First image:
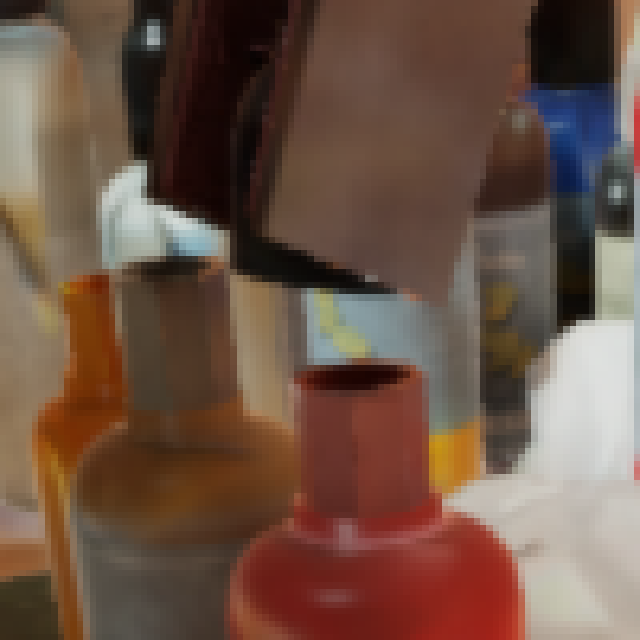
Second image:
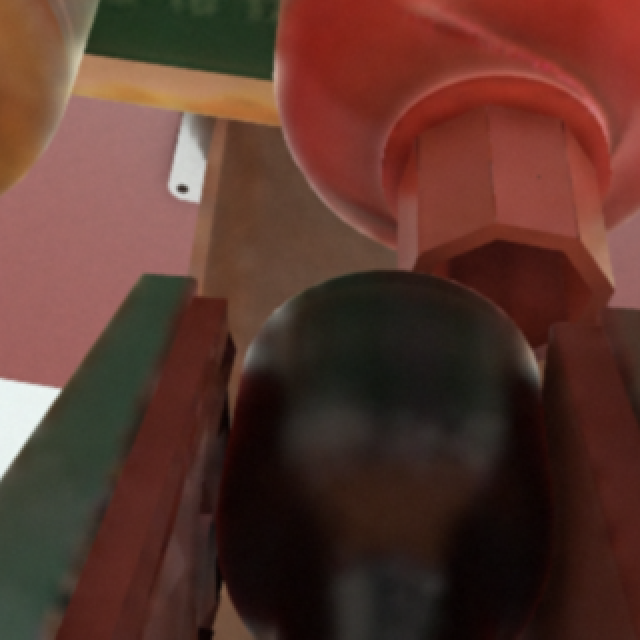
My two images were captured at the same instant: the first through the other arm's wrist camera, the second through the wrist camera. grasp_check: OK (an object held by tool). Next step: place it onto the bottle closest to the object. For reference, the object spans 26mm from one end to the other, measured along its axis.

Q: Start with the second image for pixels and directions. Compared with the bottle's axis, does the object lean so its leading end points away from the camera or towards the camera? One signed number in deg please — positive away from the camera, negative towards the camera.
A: 12
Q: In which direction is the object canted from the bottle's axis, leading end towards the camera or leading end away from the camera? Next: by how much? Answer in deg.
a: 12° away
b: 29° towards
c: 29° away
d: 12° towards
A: a
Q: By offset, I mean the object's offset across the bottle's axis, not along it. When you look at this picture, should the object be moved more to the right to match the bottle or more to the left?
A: right
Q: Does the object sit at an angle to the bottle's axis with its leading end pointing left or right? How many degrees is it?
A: 0°
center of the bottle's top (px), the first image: [358, 377]
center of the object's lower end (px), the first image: [315, 282]
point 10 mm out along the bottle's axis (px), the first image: [350, 270]
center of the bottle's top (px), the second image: [505, 300]
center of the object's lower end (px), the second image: [390, 390]
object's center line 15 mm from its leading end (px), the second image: [384, 566]
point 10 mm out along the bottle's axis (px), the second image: [515, 418]
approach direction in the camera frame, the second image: [0.01, -0.68, 0.73]
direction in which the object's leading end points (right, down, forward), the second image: [0.02, -0.51, 0.86]
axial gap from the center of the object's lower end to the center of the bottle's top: 7.8 mm
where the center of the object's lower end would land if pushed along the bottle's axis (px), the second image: [391, 300]
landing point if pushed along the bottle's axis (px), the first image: [321, 363]
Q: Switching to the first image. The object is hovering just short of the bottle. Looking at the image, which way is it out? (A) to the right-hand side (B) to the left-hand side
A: B
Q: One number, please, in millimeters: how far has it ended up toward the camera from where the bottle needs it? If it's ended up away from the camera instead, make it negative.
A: -6.8 mm
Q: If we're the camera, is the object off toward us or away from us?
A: away from us
